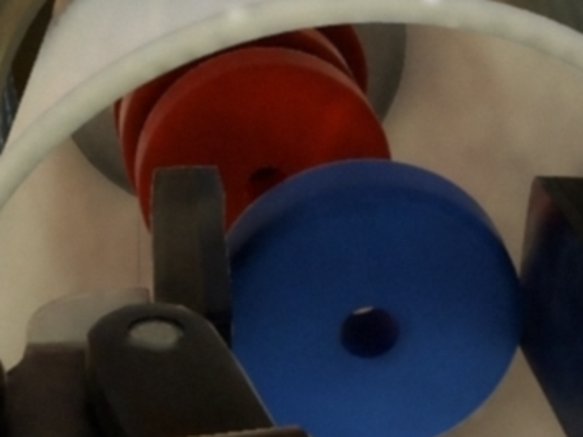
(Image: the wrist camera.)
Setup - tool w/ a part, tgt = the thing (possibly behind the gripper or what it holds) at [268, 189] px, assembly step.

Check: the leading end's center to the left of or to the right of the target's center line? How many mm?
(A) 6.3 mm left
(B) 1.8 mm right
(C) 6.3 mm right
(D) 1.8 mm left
C
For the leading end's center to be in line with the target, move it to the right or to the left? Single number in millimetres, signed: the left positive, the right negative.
6.3
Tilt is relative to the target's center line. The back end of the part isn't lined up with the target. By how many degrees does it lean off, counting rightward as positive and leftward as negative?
-4°
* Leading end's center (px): [357, 288]
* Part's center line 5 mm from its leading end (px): [363, 310]
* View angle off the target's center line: 28 degrees
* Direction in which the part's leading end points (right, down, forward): [-0.05, -0.39, 0.92]
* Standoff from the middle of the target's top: 31.4 mm
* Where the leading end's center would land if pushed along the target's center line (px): [310, 177]
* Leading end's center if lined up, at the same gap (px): [308, 302]
